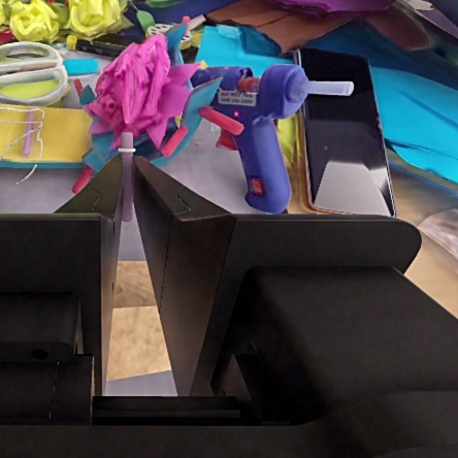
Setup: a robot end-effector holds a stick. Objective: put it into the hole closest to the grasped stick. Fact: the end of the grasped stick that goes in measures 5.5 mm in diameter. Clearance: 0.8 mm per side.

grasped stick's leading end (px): [126, 220]
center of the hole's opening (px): [114, 288]
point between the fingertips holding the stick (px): [124, 167]
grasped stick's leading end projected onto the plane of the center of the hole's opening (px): [114, 280]
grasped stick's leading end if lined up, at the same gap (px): [126, 224]

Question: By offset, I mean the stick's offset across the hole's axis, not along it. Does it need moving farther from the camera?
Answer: No.

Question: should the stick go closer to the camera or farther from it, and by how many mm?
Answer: closer to the camera, 6 mm

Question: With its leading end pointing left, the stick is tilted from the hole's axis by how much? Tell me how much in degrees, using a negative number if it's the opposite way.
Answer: -10

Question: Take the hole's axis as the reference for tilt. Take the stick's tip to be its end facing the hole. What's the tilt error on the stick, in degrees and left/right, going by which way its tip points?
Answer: 10° right

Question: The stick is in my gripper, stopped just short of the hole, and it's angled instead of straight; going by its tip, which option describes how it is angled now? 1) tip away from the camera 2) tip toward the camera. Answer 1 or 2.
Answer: 1

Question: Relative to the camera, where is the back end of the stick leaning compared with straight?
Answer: Toward the camera
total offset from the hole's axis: 6 mm
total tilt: 11 degrees
